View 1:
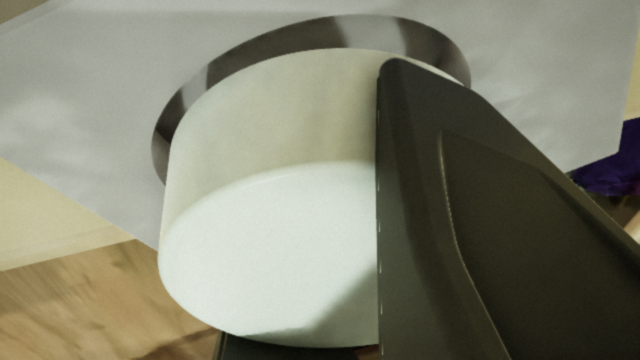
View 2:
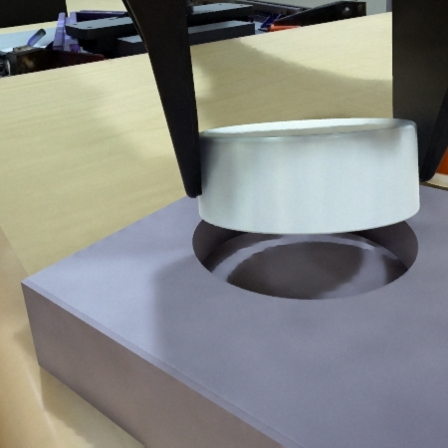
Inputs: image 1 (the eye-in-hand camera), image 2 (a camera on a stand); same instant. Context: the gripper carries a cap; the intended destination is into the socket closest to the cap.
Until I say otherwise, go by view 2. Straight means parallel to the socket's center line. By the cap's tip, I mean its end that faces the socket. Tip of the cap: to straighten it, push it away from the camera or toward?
Away
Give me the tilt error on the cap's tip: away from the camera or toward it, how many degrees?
Toward the camera, 14°
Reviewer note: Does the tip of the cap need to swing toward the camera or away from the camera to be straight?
The tip needs to swing 14° away from the camera.
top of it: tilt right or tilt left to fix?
right
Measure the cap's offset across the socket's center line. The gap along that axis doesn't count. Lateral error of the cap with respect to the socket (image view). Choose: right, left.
Right
